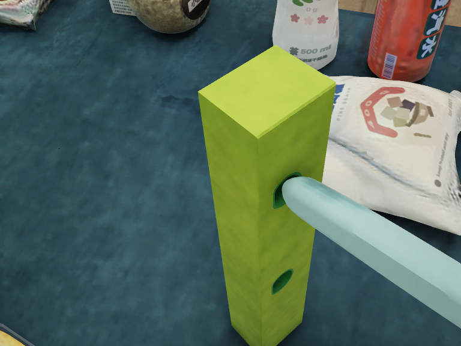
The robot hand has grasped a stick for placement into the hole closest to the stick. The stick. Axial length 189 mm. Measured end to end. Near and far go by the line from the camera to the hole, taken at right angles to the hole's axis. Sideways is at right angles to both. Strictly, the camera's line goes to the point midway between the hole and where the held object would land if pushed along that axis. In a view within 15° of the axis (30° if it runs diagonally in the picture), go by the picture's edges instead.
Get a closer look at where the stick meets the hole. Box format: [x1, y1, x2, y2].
[210, 120, 380, 290]
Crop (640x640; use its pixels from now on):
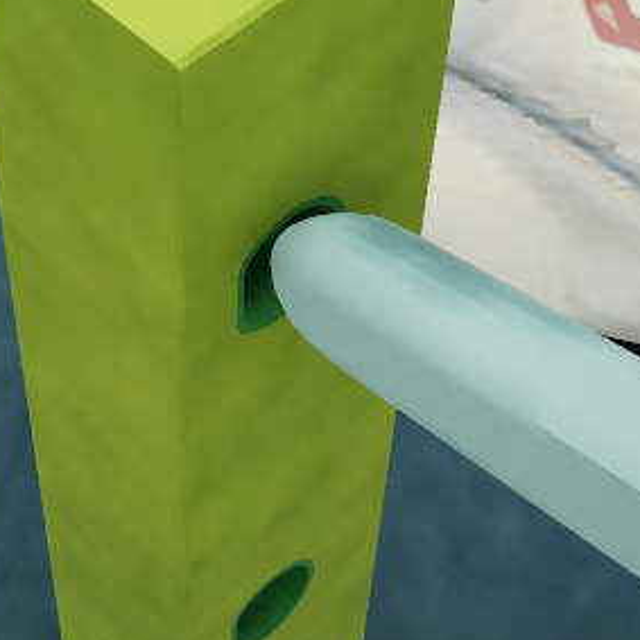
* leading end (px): (297, 252)
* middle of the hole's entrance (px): (286, 265)
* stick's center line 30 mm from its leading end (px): (508, 385)
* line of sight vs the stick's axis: 44 degrees
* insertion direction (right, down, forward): [-0.65, -0.56, 0.51]
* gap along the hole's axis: 3.4 mm
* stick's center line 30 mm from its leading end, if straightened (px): (536, 446)
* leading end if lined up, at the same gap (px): (309, 285)
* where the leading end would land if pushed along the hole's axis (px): (273, 232)
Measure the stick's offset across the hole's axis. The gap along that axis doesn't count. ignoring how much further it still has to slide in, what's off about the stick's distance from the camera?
it's too close
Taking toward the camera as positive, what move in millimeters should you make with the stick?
-7.3 mm
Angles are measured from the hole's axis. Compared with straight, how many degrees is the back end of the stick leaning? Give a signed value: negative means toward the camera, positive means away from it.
-22°
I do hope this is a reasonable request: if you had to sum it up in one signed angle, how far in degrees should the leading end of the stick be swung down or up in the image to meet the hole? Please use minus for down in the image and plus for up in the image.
+5°
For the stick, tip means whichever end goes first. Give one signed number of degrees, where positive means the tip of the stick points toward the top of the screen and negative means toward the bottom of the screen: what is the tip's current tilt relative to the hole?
-5
